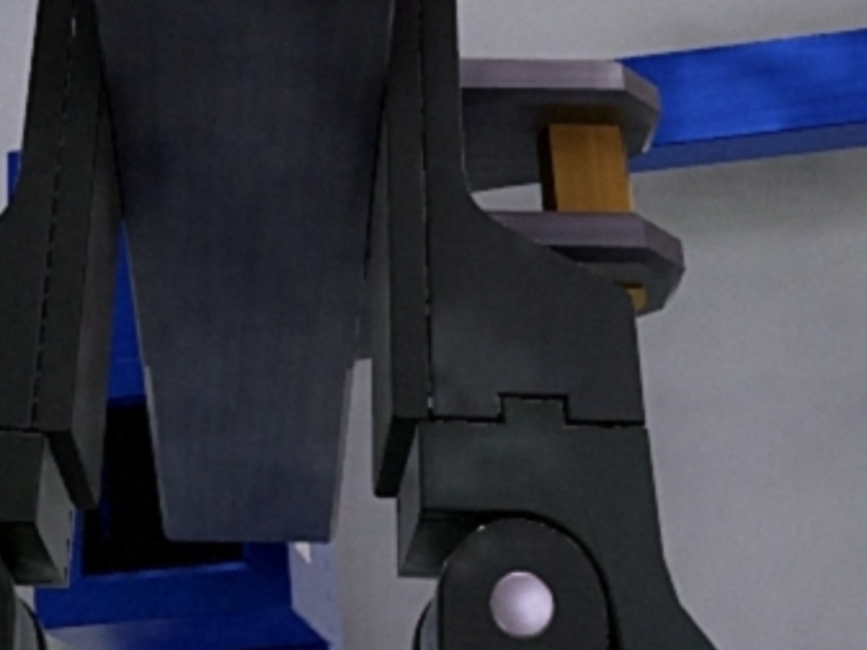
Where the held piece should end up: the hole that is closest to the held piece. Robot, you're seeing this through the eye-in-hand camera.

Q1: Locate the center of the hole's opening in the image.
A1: (156, 482)
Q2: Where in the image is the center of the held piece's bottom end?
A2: (251, 459)
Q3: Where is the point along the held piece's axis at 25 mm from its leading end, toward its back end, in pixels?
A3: (250, 375)
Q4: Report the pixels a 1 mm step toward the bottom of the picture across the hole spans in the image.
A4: 8.2
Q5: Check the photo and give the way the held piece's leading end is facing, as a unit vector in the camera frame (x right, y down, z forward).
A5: [0.01, 0.62, 0.79]
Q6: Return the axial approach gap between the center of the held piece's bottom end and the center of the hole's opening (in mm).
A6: 9.9
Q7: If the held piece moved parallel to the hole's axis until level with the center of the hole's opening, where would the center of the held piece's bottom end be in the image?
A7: (262, 475)
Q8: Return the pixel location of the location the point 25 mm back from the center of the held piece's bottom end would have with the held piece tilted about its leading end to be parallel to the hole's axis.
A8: (216, 414)
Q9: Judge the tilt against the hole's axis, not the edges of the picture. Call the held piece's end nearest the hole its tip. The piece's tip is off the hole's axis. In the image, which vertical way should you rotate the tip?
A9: Up
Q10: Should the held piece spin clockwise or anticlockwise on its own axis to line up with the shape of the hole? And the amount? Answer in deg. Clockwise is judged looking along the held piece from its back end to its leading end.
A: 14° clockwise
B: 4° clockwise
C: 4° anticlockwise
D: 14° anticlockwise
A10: C
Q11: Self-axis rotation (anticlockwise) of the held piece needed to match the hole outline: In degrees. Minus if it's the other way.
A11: +4
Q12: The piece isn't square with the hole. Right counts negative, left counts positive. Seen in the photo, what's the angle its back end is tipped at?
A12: -8°
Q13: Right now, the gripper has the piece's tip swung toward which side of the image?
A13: Left
